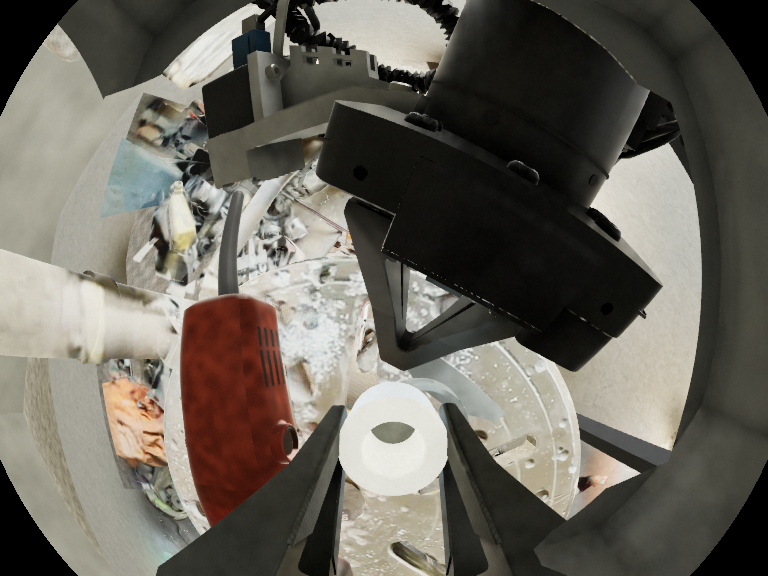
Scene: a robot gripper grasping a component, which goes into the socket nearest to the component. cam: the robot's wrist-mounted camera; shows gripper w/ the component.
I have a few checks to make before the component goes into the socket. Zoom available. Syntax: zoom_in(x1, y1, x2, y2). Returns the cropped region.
zoom_in(310, 300, 570, 560)
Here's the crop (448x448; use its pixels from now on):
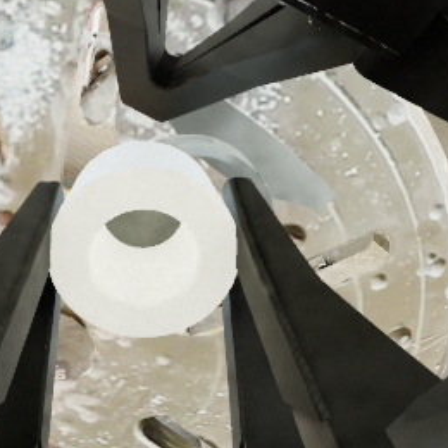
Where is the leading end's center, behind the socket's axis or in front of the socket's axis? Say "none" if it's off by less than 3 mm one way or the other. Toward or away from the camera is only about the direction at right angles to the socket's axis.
in front
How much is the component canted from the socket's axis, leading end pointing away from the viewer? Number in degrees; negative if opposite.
0
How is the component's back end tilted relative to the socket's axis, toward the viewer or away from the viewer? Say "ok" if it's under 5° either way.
ok
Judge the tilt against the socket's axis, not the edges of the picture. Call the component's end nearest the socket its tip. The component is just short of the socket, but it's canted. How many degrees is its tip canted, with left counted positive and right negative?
+3°
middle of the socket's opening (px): (193, 224)
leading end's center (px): (142, 209)
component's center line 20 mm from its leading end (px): (143, 237)
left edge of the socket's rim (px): (120, 223)
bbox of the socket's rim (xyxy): [121, 155, 265, 287]
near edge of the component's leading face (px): (143, 140)
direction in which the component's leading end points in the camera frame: [0.02, 0.17, 0.99]
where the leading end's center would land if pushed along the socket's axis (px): (143, 207)
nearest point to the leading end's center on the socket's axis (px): (194, 226)
